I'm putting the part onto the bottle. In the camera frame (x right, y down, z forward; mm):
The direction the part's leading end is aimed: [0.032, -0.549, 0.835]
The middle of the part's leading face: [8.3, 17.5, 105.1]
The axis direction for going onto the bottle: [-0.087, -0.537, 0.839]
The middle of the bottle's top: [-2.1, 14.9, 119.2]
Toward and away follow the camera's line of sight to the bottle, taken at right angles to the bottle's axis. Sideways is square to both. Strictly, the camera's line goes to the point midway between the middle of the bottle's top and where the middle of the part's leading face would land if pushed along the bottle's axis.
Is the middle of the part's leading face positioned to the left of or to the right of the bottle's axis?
right
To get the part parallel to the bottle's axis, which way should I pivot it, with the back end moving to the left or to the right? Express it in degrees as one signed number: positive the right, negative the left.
7
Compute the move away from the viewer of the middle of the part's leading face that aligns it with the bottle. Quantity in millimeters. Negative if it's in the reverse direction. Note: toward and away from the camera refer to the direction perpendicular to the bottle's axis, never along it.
4.0
